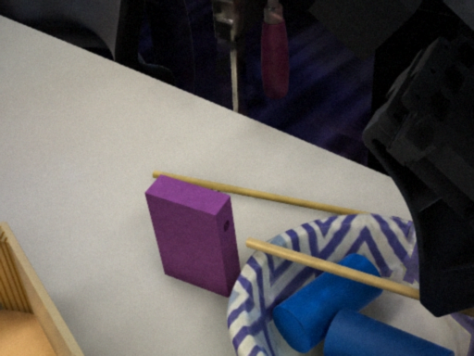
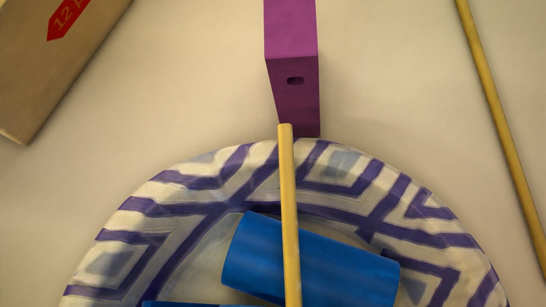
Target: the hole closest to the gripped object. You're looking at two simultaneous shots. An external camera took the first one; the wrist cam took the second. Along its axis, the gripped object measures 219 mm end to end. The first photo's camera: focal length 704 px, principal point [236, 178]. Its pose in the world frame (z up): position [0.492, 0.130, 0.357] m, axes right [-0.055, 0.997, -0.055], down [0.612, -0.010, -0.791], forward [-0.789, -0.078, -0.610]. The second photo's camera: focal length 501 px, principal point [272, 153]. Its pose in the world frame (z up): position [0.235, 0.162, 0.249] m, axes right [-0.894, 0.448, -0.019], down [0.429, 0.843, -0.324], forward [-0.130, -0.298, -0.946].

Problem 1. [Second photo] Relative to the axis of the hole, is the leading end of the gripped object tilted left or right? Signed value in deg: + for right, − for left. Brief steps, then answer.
Leading end at [284, 125]
50 mm back along its center line: [292, 276]
If it were straight, that would be at [289, 276]
The difference has a component of 3.2 px right
At about 3.26 px/mm, that's 3.2 / 3.26 = 1.0 mm
Its rear end leans asin(1.0 / 50) = 1° that way, so its leading end points left
Answer: -1
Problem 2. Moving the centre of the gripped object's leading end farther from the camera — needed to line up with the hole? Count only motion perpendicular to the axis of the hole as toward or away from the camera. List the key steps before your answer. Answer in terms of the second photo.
The second photo: leading end at [284, 125], hole at [295, 81]
The first photo: leading end at [247, 241], hole at [226, 225]
Let g be the gap along the axis, d the offset away from the second photo's camera, and s the offset to the right in the second photo
s ≈ -4.3 mm
In the second photo it looks 14.9 mm out along the axis: 0.89 g + 0.46 d + 0.01 s = 14.9
In the first photo it looks 4.8 mm across the axis (down is positive): 0.67 d - 0.74 s = 4.8
Solving: g = 15.5 mm, d = 2.4 mm
Answer: No
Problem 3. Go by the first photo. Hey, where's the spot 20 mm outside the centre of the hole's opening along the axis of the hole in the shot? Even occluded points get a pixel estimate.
[258, 236]
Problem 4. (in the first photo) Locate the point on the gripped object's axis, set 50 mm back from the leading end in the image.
[332, 268]
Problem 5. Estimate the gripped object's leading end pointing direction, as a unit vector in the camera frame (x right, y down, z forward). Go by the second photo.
[-0.04, -0.94, 0.33]
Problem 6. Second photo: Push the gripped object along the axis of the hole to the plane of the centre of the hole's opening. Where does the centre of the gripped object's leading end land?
[283, 84]
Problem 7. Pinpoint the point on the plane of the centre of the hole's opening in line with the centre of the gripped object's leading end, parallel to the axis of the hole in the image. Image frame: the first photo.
[223, 233]
